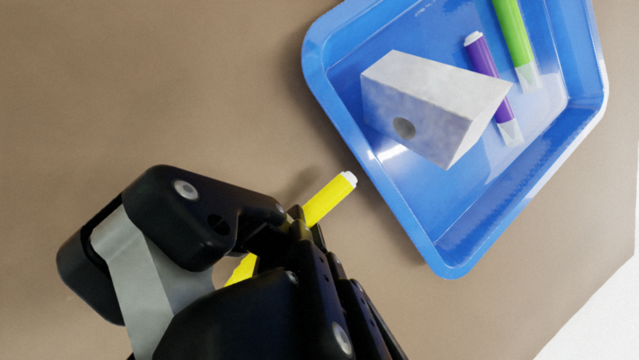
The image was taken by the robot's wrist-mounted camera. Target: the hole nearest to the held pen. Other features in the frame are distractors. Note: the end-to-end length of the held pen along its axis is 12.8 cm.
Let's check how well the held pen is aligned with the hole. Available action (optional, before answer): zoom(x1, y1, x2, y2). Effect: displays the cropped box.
zoom(290, 60, 460, 230)
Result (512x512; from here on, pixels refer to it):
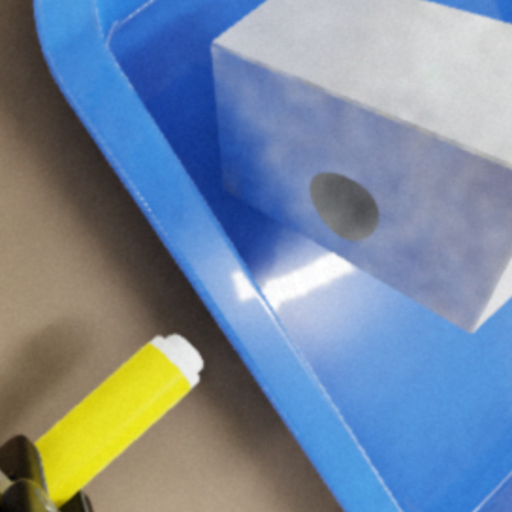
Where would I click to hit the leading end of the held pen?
(190, 348)
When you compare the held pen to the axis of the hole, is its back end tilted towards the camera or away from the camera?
Away
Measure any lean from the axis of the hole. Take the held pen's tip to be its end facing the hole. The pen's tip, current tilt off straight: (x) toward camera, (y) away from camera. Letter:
x
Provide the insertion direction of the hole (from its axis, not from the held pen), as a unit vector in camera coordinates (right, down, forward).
[0.76, -0.63, 0.16]
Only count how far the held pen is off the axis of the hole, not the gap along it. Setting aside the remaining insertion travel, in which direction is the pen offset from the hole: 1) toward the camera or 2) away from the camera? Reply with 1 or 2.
2
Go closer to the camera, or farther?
Closer.
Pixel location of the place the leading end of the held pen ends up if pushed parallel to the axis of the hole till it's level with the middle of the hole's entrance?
(331, 228)
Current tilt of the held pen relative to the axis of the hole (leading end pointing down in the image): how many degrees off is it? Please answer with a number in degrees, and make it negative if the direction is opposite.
-1
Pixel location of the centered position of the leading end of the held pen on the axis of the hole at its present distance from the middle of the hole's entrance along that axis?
(194, 334)
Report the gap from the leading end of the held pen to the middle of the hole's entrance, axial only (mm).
49
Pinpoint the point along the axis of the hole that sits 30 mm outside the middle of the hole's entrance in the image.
(254, 283)
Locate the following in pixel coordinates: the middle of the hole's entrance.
(343, 207)
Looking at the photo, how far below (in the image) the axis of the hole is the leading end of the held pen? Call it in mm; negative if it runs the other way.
2
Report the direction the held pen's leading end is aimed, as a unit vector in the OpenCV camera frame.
[0.75, -0.66, 0.05]
